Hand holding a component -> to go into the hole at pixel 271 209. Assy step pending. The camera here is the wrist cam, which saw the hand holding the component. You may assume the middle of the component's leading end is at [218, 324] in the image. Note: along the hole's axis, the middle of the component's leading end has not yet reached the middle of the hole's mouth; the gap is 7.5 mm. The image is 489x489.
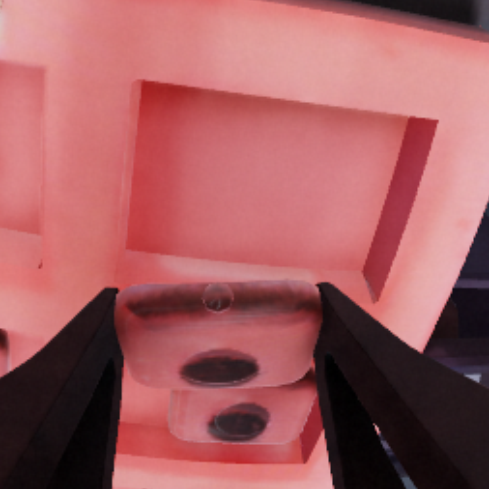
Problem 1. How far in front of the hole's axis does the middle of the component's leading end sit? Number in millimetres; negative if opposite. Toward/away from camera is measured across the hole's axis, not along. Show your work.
Leading end at [218, 324], hole at [271, 209]
Gap along the axis ≈ 7.5 mm
Pushed straight in, it lands at [217, 302]
Its miss has a component of 86.5 px away from the viewer
Scale that way ≈ 3.72 px/mm
Offset = 86.5 / 3.72 = 23.3 mm
Answer: -23.3

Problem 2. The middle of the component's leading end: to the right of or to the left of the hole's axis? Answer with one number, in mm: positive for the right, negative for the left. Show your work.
Leading end at [218, 324], hole at [271, 209]
Gap along the axis ≈ 7.5 mm
Pushed straight in, it lands at [217, 302]
Its miss has a component of 65.0 px to the left
Scale that way ≈ 4.67 px/mm
Offset = 65.0 / 4.67 = 13.9 mm
Answer: -13.9

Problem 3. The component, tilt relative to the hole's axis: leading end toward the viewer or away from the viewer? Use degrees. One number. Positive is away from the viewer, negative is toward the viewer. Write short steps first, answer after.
Leading end at [218, 324]
10 mm back along its center line: [219, 365]
If it were straight, that would be at [219, 357]
The difference has a component of 9.0 px away from the viewer
At about 3.29 px/mm, that's 9.0 / 3.29 = 2.7 mm
Its tail end leans asin(2.7 / 10) = 16° that way, so its leading end points toward the viewer
Answer: -16

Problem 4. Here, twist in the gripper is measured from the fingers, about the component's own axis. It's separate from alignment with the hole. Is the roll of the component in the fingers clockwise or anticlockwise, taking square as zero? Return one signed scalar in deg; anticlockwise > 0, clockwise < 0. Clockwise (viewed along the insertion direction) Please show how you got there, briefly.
Across its leading end, its midline runs from [122, 325] to [313, 319]
Square in the fingers, that would run from [122, 324] to [312, 320]
So it's rolled about 1° anticlockwise
Answer: +1

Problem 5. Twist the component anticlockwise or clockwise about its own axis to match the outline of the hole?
Clockwise

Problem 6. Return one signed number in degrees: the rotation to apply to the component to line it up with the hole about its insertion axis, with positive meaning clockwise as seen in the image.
10

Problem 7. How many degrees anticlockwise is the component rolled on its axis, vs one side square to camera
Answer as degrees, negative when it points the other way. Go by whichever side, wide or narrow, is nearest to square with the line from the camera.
0

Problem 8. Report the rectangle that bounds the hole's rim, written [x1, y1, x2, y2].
[113, 77, 439, 305]

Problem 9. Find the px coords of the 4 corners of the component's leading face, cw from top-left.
[110, 279], [323, 273], [304, 356], [132, 361]

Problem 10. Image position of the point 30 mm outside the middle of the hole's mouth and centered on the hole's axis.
[293, 303]

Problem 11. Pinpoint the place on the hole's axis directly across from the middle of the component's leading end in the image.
[276, 228]

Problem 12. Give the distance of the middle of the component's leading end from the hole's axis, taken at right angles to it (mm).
27.1 mm
